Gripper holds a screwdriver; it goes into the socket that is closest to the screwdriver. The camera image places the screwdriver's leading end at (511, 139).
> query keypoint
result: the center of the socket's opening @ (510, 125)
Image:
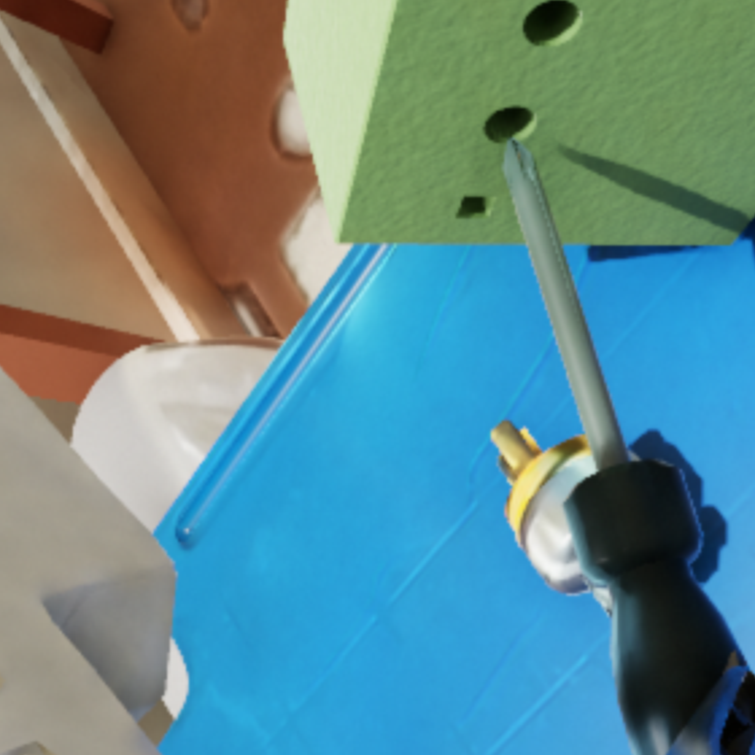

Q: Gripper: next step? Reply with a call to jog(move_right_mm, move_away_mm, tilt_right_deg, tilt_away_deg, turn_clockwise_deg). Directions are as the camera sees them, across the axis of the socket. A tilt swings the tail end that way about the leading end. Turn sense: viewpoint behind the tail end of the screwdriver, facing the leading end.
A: jog(0.5, -0.2, -1, 0, 0)
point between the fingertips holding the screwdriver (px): (684, 749)
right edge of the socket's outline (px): (536, 117)
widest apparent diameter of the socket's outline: 54 px
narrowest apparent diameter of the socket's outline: 36 px
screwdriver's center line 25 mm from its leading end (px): (549, 258)
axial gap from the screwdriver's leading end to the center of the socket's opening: 2.7 mm
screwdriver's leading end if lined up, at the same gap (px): (513, 138)
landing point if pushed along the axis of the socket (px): (507, 126)
